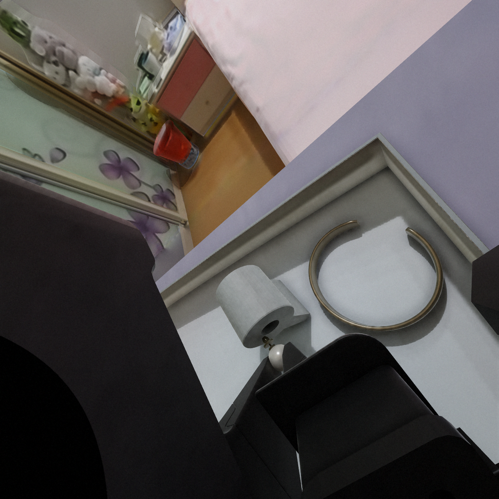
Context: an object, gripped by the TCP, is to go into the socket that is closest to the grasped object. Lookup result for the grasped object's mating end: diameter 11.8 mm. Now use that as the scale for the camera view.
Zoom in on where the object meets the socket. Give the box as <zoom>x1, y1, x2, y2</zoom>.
<zoom>210, 280, 310, 380</zoom>
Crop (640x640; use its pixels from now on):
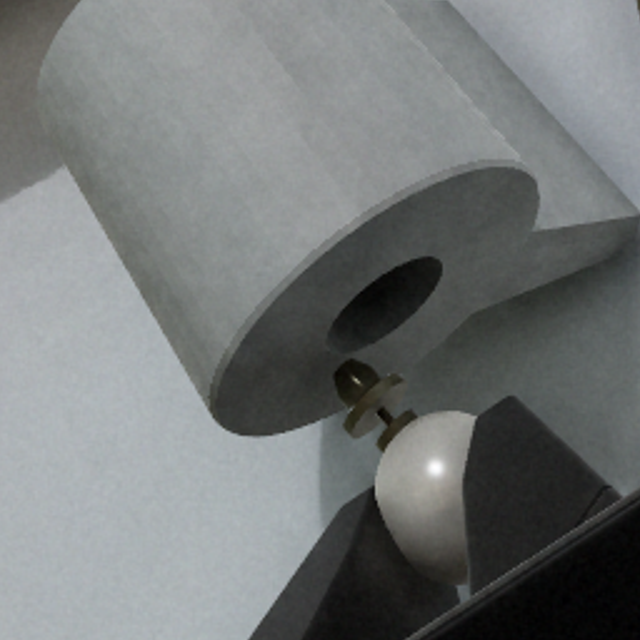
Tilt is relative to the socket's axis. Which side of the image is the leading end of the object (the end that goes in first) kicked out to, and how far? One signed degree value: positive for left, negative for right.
7°
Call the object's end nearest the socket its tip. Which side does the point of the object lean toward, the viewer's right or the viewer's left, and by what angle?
The viewer's left, 7°
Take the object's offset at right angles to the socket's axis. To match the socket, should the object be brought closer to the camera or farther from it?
Closer
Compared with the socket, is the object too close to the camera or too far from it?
Too far
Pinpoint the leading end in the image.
[341, 366]
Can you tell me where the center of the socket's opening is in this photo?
[385, 305]
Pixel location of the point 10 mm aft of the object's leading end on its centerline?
[419, 457]
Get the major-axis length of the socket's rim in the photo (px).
143
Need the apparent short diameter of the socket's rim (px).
51
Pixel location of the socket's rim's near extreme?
[371, 282]
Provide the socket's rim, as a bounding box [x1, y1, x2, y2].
[325, 256, 442, 353]
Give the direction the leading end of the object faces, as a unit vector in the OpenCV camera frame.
[-0.63, -0.55, 0.56]
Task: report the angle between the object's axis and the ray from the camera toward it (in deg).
74
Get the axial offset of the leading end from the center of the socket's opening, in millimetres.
1
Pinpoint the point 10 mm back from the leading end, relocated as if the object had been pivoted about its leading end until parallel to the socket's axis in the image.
[407, 465]
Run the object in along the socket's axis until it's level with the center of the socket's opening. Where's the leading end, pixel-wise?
[333, 354]
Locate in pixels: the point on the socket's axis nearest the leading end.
[393, 317]
